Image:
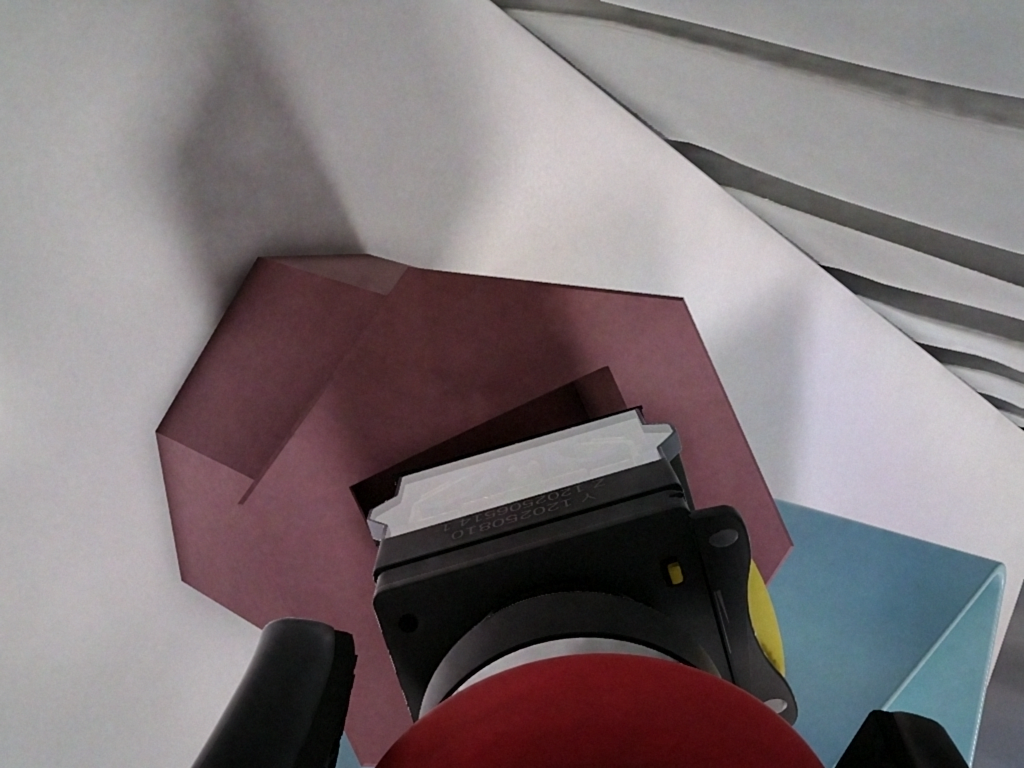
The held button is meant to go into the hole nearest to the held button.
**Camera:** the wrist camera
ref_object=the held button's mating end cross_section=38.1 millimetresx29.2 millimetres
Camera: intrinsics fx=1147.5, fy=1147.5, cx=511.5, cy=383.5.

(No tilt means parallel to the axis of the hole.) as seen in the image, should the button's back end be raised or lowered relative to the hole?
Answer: it should be raised.
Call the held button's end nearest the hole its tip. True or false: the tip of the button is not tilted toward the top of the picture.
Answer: False
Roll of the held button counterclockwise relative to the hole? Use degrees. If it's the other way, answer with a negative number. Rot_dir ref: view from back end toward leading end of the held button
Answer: -7
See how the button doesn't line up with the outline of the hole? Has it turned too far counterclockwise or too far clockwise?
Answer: clockwise
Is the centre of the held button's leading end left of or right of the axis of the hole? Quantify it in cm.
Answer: Right, 0.05 cm
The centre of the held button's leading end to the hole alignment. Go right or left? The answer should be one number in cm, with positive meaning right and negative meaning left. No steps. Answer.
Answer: -0.05
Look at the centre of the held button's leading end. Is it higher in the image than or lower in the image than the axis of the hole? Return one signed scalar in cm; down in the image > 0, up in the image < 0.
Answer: 0.04
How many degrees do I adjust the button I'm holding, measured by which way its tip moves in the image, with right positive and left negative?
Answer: -8°
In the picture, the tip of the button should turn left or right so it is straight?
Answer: left
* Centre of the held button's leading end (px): [546, 538]
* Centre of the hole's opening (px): [527, 526]
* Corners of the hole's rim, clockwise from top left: [348, 485], [607, 364], [698, 564], [444, 692]
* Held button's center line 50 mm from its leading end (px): [573, 734]
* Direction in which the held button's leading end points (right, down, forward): [-0.02, -0.23, 0.97]
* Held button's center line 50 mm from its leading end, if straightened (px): [649, 602]
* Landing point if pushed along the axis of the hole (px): [530, 529]
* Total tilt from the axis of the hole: 16°
